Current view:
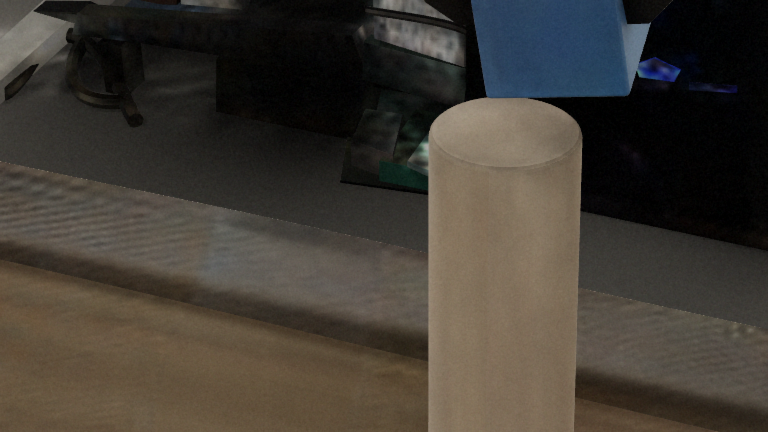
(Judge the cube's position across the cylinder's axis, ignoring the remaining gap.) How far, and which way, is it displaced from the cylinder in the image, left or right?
12.1 mm right
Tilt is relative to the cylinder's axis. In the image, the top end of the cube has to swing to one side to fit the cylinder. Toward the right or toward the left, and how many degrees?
Toward the right, 8°
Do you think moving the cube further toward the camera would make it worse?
Yes
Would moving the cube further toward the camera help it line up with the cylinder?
No
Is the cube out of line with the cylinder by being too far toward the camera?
Yes
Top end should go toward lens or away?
away
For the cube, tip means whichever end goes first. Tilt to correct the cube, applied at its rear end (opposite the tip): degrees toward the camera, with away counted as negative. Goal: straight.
-3°
